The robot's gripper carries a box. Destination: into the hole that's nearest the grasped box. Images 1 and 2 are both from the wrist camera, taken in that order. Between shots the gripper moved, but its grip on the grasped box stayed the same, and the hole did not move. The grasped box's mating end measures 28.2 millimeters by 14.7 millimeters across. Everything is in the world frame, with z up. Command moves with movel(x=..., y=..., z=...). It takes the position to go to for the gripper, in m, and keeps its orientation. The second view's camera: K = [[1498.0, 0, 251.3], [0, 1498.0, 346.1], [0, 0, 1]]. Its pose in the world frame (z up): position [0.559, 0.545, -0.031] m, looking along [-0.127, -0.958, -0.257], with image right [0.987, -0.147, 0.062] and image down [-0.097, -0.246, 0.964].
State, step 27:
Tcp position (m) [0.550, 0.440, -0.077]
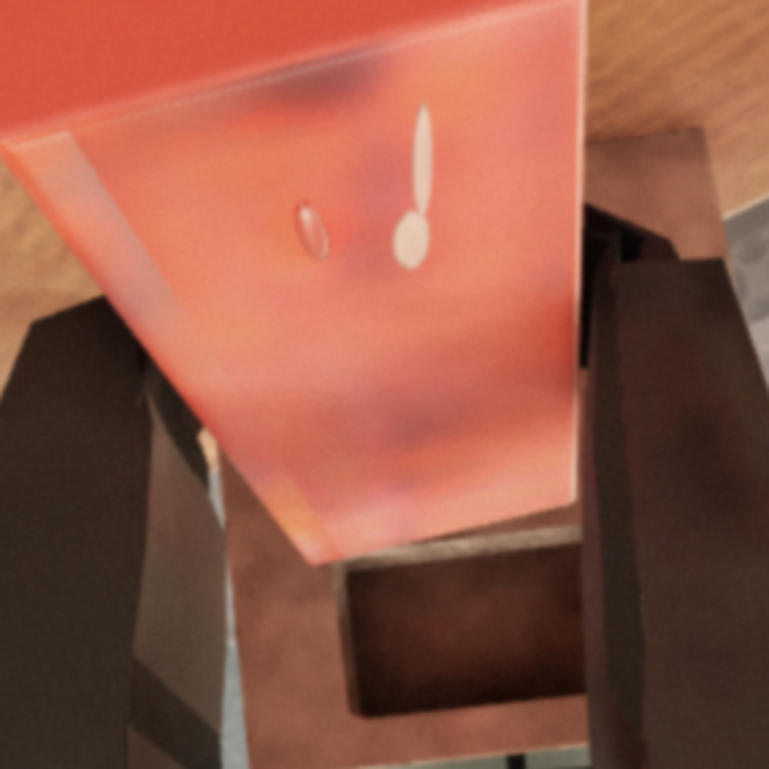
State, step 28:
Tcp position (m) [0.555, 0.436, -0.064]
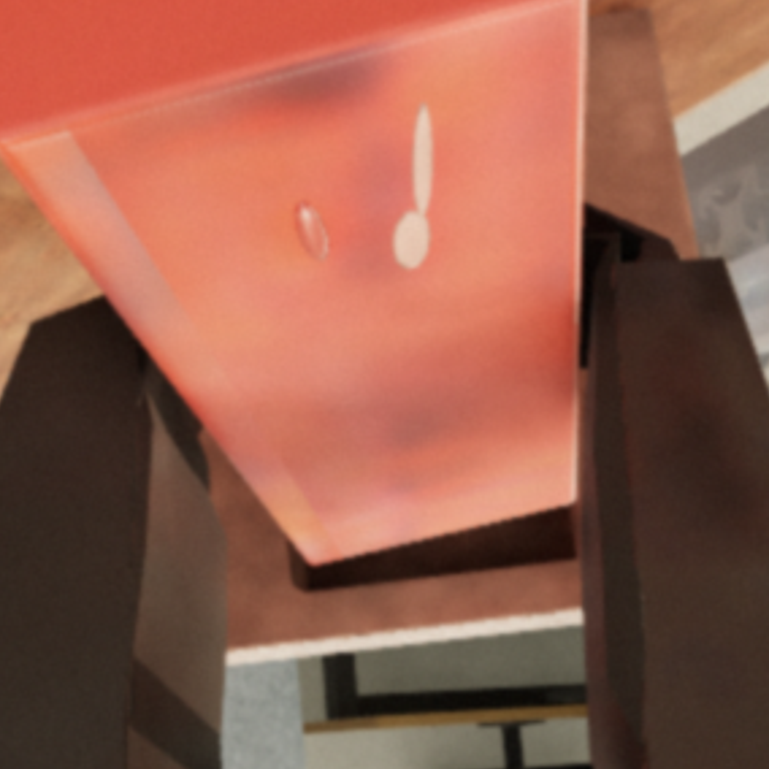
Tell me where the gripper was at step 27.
[0.550, 0.440, -0.077]
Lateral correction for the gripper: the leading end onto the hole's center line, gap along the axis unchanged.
movel(x=0.555, y=0.436, z=-0.062)
